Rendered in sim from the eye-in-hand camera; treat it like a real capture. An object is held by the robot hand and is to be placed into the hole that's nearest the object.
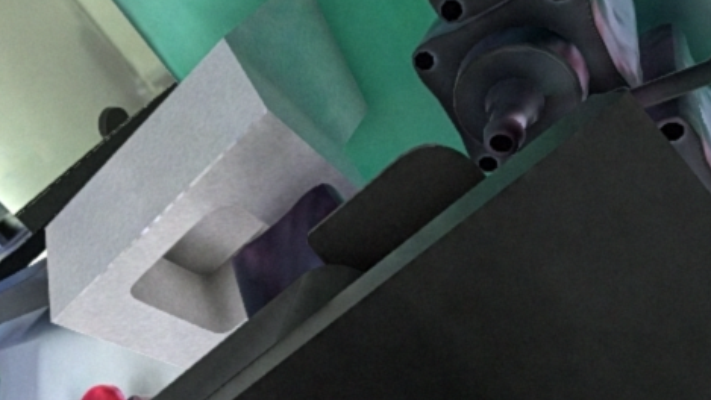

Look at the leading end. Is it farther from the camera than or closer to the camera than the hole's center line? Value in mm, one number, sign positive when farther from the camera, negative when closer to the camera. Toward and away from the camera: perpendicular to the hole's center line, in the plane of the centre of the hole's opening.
-3
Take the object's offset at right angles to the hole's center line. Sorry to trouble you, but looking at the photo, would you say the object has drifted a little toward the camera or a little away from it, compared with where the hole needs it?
toward
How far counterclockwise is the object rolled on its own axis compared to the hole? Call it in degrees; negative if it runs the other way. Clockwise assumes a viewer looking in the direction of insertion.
-1
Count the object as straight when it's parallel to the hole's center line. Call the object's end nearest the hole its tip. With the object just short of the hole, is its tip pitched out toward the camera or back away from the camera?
Out toward the camera
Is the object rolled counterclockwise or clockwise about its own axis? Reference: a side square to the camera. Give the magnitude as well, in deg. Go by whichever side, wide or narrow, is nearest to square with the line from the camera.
counterclockwise, 19°
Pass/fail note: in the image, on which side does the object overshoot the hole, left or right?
Right
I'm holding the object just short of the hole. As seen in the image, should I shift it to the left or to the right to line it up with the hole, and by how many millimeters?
To the left, 28 mm
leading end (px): [309, 246]
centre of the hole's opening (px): [224, 274]
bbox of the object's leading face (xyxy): [223, 175, 387, 302]
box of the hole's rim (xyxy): [122, 196, 316, 337]
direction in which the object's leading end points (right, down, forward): [-0.33, -0.68, 0.65]
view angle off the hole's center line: 47°
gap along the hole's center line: 6 mm
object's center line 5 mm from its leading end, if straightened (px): [315, 257]
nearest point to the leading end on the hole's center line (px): [229, 288]
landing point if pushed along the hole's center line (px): [302, 233]
